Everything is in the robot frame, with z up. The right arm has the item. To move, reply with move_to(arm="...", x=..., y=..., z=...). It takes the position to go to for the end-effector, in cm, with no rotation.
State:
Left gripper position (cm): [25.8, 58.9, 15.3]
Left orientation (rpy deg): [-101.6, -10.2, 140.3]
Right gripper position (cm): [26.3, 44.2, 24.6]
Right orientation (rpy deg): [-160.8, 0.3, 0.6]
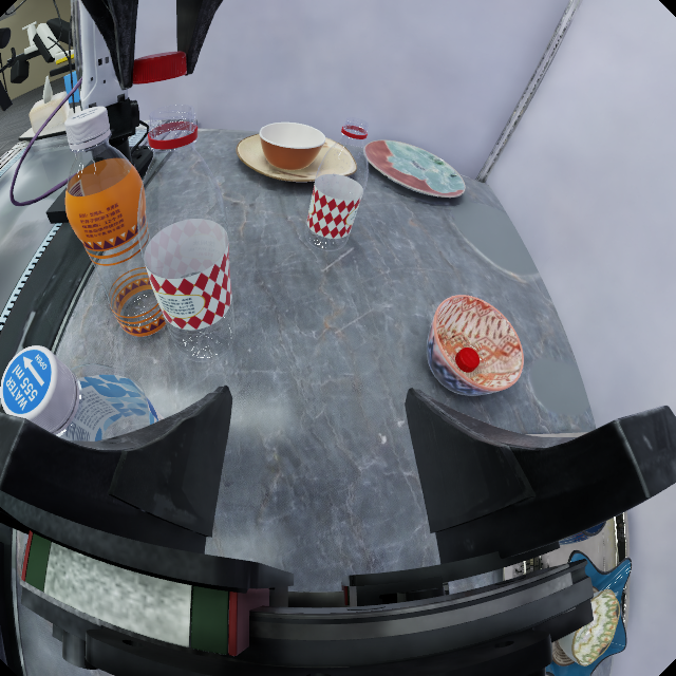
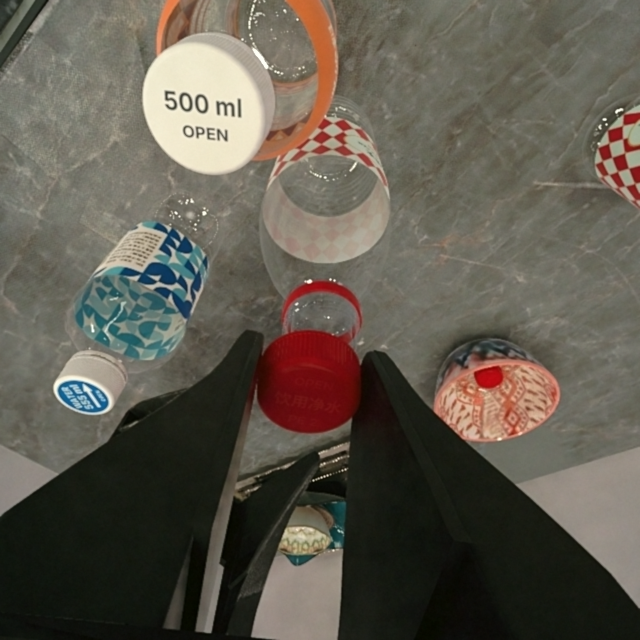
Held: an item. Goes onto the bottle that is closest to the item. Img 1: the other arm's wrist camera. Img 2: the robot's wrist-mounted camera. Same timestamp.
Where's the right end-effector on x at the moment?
26.3
